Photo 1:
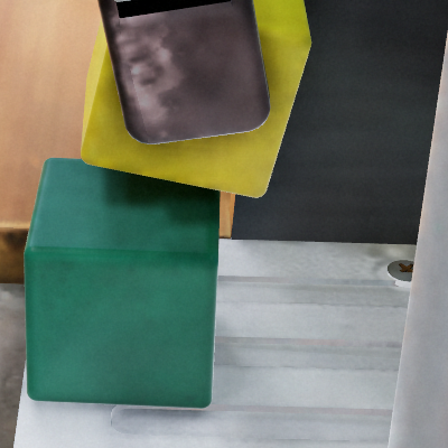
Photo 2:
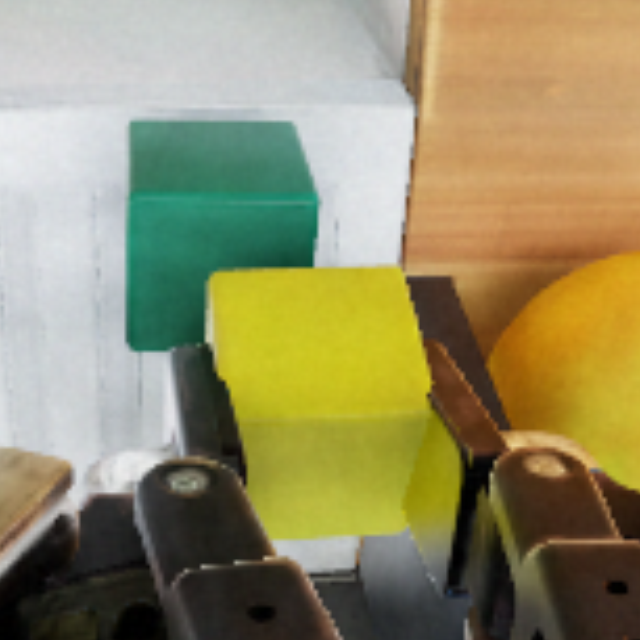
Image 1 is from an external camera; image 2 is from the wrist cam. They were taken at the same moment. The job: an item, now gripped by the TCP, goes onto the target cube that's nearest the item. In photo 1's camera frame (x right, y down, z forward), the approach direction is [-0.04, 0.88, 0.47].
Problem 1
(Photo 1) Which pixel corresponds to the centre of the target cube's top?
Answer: [127, 202]

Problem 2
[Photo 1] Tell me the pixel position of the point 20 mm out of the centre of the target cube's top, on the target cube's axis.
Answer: [131, 90]

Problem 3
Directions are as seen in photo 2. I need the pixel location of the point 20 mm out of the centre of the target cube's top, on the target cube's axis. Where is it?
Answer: [231, 359]

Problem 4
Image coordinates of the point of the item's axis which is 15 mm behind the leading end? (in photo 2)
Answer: [310, 406]

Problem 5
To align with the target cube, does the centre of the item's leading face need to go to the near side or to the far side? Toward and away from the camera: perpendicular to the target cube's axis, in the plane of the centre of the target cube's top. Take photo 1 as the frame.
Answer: Near side

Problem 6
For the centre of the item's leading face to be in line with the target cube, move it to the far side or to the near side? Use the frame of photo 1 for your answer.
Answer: Near side

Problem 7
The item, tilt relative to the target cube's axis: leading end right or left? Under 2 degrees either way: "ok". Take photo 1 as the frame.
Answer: Left

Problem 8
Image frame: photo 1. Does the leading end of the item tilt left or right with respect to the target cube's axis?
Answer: Left

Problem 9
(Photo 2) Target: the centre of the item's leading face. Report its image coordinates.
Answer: [298, 332]

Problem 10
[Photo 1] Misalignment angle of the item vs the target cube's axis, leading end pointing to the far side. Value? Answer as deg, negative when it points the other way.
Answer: -1

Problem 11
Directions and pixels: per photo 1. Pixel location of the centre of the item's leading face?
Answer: [171, 139]

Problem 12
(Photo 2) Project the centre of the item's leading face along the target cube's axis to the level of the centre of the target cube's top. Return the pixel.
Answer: [294, 314]

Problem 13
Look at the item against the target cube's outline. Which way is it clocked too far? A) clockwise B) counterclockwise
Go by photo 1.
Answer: B

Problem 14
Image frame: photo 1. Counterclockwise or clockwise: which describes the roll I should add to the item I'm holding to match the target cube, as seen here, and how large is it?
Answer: Clockwise, 2°.

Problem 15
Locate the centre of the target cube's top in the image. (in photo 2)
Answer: [221, 281]

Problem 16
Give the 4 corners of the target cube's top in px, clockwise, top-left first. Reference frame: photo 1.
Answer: [45, 150], [221, 161], [218, 259], [24, 247]

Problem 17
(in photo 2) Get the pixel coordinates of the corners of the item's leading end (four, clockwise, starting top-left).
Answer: [208, 265], [402, 259], [377, 391], [203, 398]

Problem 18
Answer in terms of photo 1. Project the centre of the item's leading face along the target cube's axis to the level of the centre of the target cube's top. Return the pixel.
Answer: [169, 166]
